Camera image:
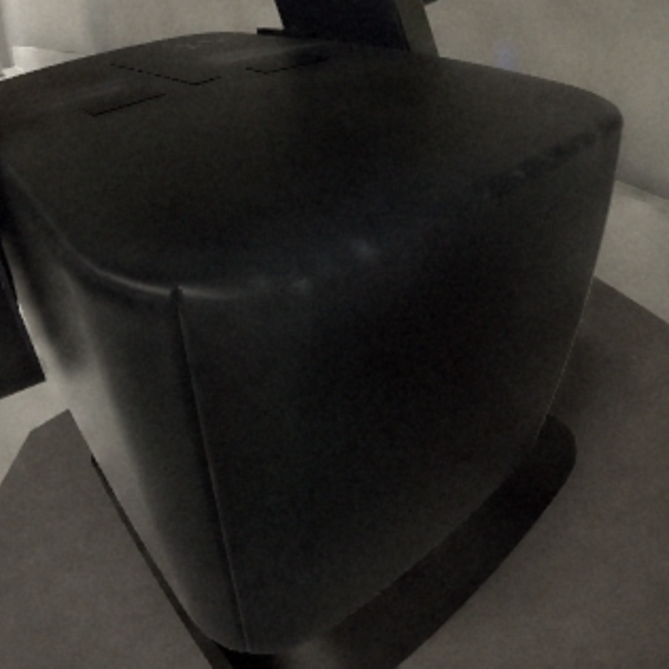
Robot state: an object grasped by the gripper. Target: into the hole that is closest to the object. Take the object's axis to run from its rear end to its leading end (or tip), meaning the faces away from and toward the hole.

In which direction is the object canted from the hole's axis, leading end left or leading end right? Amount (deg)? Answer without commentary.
left, 14°

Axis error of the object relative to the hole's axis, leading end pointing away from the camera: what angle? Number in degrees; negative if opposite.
17

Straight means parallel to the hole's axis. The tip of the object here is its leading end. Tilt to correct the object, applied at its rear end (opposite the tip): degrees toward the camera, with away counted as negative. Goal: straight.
-17°

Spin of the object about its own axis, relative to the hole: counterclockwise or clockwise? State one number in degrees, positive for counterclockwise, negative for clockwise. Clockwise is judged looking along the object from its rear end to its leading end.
0

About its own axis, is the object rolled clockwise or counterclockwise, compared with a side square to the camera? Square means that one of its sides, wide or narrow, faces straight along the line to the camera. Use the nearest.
counterclockwise

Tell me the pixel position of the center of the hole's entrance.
[279, 455]

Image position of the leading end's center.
[236, 362]

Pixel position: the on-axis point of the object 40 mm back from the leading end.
[199, 74]

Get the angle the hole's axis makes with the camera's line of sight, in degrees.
53°

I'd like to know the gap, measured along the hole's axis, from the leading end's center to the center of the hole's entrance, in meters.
0.0177 m

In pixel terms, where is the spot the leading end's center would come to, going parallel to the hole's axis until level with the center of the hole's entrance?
[280, 452]
